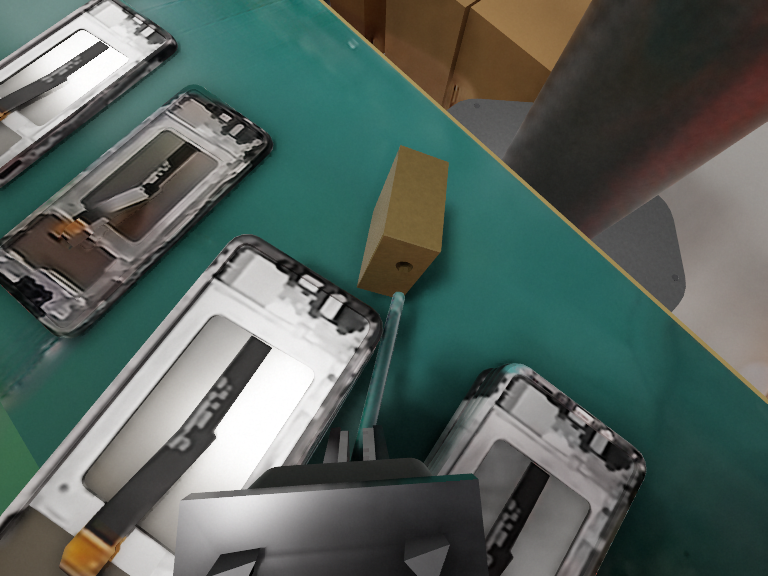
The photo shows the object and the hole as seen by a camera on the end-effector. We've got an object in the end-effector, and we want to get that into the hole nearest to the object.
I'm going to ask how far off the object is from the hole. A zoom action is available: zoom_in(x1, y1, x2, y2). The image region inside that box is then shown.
zoom_in(320, 210, 480, 370)
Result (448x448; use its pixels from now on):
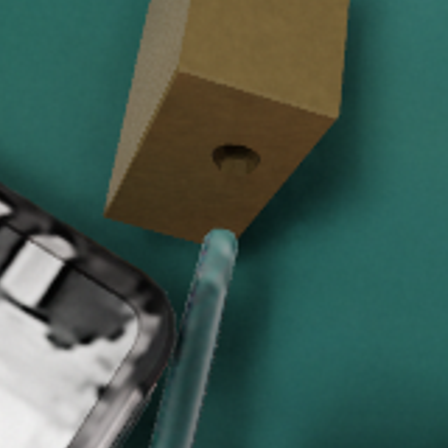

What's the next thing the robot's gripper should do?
Tilt the object's rear end 5° to the right and 6° toward the viewer, pivoting on its leading end. Shift the object 9.7 mm toward the viewer. Then slide it straight in.

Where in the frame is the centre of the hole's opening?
(236, 160)

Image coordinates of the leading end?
(223, 235)

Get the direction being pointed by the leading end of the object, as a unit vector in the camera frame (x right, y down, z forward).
[0.24, -0.89, 0.38]

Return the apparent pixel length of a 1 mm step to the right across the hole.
6.5

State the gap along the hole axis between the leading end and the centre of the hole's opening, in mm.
8.3 mm

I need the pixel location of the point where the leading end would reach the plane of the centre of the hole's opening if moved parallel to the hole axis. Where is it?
(230, 191)
